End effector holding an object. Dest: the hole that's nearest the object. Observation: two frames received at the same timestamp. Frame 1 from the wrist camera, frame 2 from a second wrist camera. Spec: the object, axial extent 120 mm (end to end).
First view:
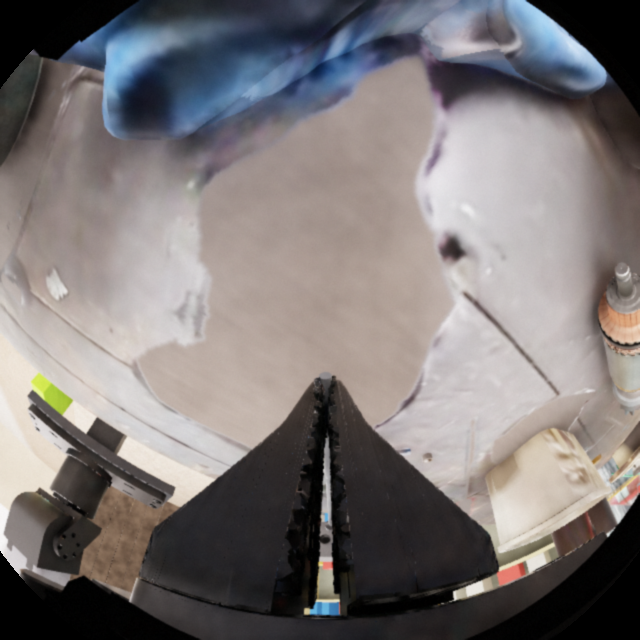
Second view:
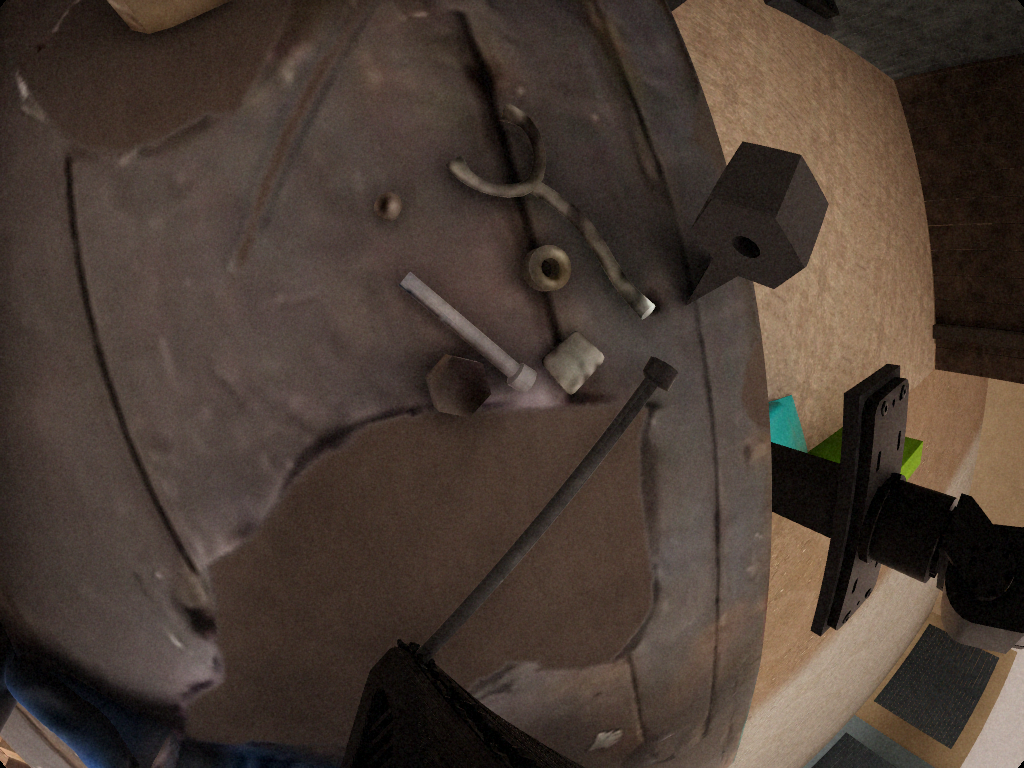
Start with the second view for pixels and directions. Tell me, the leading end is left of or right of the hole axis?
Left
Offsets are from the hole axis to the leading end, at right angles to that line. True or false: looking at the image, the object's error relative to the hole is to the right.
False
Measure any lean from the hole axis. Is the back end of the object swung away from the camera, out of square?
Yes
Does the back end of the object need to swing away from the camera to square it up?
No
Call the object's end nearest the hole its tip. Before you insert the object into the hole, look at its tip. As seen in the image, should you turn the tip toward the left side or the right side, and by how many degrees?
The left side, 4 degrees
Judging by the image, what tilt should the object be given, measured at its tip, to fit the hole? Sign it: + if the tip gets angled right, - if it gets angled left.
-4°
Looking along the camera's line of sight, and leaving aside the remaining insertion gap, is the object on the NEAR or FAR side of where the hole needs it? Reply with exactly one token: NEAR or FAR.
NEAR
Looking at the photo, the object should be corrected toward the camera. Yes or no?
No
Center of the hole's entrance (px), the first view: (324, 539)
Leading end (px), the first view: (331, 527)
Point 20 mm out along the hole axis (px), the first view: (323, 533)
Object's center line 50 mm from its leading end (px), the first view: (329, 490)
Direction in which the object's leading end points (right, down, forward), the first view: [0.06, 0.91, 0.40]
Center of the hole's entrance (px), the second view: (745, 247)
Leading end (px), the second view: (665, 364)
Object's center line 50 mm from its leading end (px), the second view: (531, 540)
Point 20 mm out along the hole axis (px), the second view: (717, 303)
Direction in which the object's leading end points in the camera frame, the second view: [0.60, -0.80, -0.03]
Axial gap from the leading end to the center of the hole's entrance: 42.9 mm
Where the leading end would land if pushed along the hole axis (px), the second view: (738, 229)
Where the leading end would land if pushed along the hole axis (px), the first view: (333, 541)
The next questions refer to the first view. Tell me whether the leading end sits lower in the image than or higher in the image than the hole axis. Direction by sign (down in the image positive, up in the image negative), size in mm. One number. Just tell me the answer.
2.0
